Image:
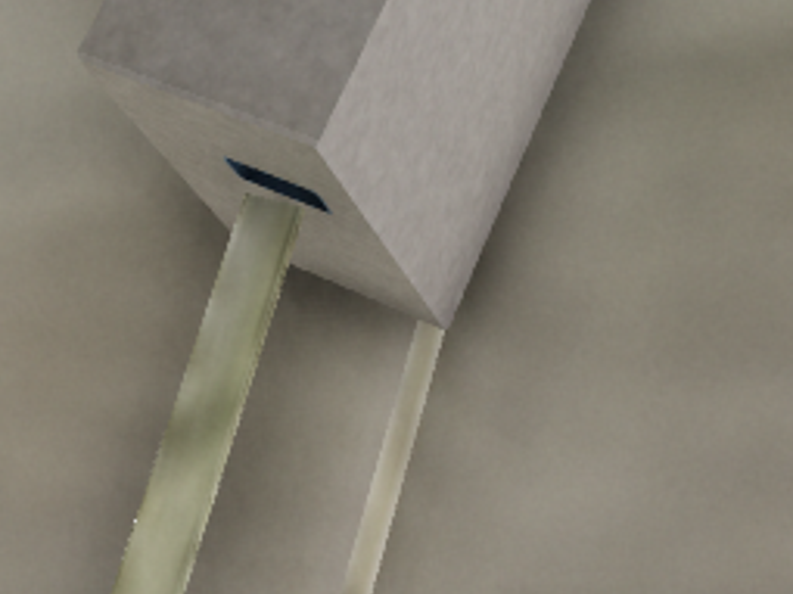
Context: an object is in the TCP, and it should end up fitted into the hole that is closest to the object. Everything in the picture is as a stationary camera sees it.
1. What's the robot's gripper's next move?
Swing the object's back end 7 deg to the left and 6 deg further from the camera, pivoting on its leading end. Roll it 4 deg anticlockwise, as seen from its back end. Then slide it straight in.
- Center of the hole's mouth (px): [277, 185]
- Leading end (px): [275, 202]
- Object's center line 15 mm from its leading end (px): [219, 371]
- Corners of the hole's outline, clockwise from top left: [223, 156], [315, 192], [331, 214], [241, 178]
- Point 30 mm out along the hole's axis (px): [116, 515]
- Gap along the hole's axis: 1.4 mm
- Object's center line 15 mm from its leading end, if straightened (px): [197, 364]
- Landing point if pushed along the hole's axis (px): [282, 187]
